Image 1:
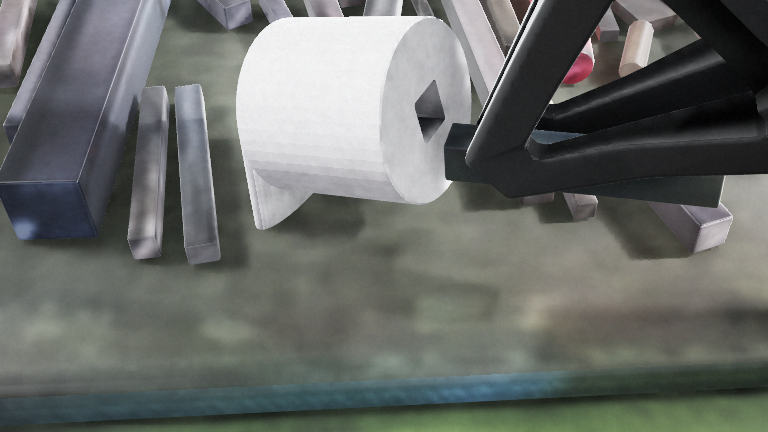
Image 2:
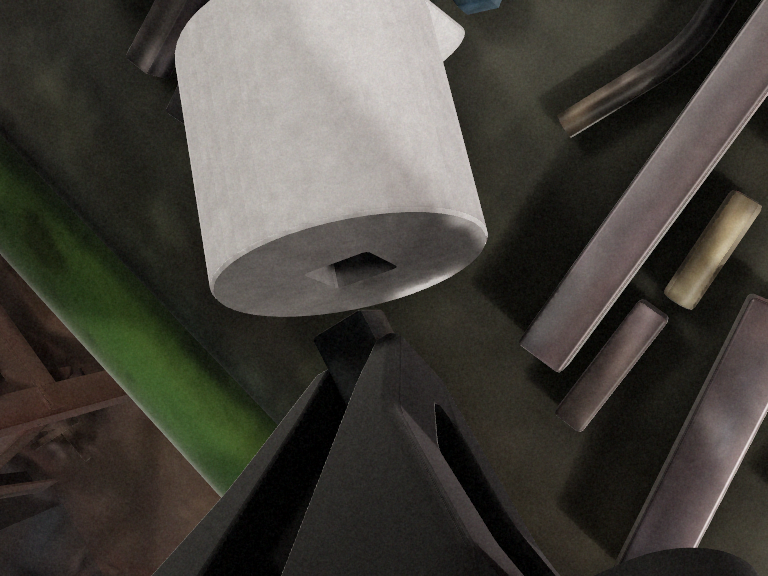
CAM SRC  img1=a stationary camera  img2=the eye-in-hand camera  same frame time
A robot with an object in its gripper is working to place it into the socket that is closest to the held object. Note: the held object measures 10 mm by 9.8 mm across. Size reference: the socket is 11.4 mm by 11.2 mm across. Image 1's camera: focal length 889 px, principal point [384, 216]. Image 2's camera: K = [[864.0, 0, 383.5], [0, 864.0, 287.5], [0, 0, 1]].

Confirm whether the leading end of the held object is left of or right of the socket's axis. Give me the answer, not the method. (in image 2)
left

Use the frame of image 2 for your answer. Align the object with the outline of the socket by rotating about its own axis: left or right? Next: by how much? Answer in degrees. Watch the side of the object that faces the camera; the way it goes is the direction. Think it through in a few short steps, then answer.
Across its leading end, its midline runs from [323, 337] to [372, 307]
Matched to the socket, that would run from [323, 337] to [371, 307]
So it's rolled about 1° right
Answer: left, 1 deg

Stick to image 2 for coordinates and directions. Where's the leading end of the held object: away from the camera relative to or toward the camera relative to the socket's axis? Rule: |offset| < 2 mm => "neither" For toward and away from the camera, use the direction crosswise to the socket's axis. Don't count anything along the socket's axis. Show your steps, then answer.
Image 2: leading end at [347, 322], socket at [351, 270]
Image 1: leading end at [448, 151], socket at [430, 111]
Let g be the gap along the axis, d the offset away from image 2's camera, and s the offset to the right in image 2
s ≈ -2.3 mm
In image 2 it looks 8.1 mm out along the axis: 0.95 g + 0.32 d = 8.1
In image 1 it looks 8.7 mm across the axis (down is positive): 0.98 d - 0.18 s = 8.7
Solving: g = 5.7 mm, d = 8.5 mm
Answer: away

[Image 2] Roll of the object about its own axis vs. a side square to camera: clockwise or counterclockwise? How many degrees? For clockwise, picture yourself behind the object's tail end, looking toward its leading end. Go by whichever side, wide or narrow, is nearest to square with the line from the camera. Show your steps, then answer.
Across its leading end, its midline runs from [323, 337] to [372, 307]
Square to the camera, that would run from [320, 336] to [374, 308]
So it's rolled about 21° counterclockwise
Answer: counterclockwise, 21 deg

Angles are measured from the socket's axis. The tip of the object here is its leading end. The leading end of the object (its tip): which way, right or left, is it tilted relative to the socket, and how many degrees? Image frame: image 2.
Left, 16°

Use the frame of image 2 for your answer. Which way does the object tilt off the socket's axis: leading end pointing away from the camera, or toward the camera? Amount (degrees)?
toward, 5 deg
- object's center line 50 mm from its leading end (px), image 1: [676, 172]
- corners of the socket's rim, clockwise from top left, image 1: [434, 77], [445, 118], [425, 145], [413, 104]
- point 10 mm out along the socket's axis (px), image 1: [468, 113]
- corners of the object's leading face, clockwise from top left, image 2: [310, 338], [360, 307], [382, 307], [335, 336]
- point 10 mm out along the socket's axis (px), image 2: [364, 332]
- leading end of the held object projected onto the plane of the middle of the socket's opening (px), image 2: [340, 290]
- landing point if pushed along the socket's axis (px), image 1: [426, 149]

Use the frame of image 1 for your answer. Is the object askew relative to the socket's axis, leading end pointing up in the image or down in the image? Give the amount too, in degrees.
up, 1 deg

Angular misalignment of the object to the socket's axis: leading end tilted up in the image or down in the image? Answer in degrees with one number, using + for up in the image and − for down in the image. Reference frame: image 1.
+1

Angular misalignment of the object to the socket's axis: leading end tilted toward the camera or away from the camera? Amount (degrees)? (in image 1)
toward, 16 deg
